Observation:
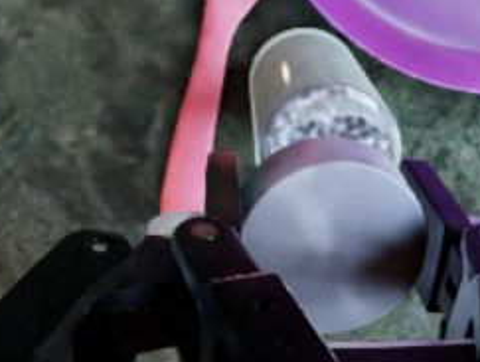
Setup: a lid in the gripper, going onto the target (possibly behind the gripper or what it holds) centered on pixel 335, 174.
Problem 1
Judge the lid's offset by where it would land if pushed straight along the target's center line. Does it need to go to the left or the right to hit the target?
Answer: right
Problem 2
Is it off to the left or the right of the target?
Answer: left
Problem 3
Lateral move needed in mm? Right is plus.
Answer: 6 mm
